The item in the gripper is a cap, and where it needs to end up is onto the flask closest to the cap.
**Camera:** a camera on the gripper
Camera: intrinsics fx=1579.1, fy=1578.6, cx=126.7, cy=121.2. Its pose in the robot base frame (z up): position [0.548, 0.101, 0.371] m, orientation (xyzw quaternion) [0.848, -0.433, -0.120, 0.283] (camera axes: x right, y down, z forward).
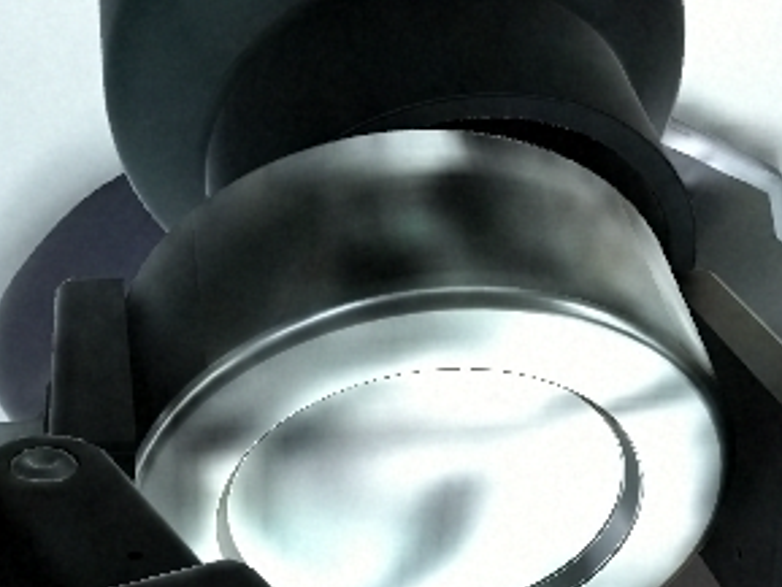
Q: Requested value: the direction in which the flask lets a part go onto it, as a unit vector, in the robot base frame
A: [0.00, 0.00, -1.00]
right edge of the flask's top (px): (699, 226)
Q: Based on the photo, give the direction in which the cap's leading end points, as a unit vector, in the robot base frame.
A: [0.03, 0.01, -1.00]
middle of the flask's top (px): (459, 288)
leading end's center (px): (389, 343)
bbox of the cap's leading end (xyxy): [113, 125, 669, 519]
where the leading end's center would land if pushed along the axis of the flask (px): (384, 322)
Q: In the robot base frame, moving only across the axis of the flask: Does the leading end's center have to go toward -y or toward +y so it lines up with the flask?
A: -y
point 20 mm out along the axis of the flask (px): (505, 433)
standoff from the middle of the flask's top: 3.1 mm
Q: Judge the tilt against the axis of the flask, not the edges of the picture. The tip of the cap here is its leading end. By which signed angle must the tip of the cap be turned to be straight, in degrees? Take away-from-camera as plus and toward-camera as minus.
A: +2°
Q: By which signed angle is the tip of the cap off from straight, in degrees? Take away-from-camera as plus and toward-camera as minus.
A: -2°
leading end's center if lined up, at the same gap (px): (466, 309)
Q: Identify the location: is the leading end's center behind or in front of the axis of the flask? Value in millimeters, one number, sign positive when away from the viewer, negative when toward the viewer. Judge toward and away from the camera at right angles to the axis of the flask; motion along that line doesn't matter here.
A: 2.0
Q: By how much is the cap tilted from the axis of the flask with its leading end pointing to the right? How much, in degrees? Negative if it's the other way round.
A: 1
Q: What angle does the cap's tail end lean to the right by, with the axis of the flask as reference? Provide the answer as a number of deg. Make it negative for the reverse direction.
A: -1
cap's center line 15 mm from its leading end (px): (415, 457)
